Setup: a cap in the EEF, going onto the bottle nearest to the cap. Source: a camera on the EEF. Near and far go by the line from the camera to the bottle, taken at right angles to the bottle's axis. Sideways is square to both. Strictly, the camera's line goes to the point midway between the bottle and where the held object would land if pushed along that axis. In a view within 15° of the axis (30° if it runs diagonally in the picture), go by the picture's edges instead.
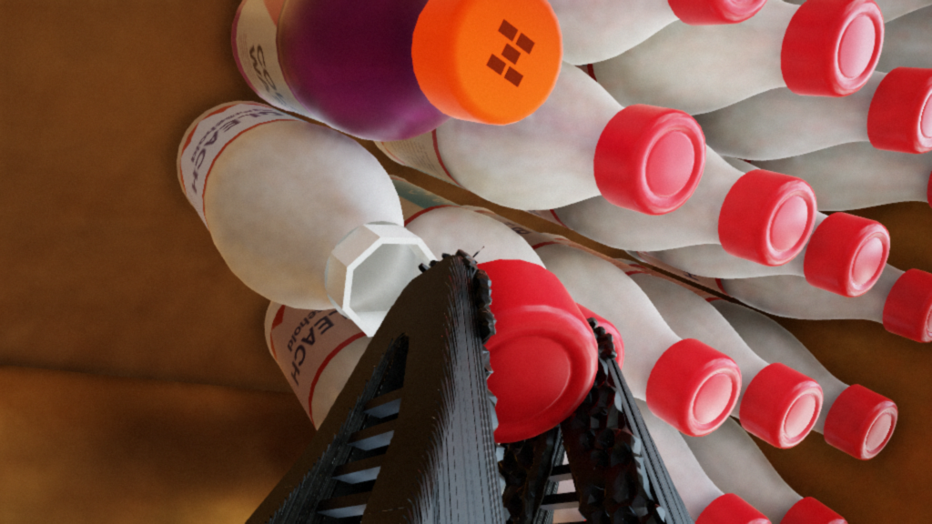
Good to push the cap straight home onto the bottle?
Not yet. Swing the cap's tail end 18.2° toward the top of the picture and 3.5° to the far side, pivoting on its leading end. Move the cap 5 mm toward the bottom of the picture and 3 mm to the near side. Then push it straight on.
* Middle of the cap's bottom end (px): [494, 330]
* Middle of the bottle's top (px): [394, 287]
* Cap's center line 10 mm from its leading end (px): [511, 365]
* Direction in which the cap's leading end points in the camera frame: [-0.24, -0.49, 0.84]
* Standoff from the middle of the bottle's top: 31 mm
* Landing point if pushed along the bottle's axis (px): [420, 276]
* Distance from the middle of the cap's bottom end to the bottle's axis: 6 mm
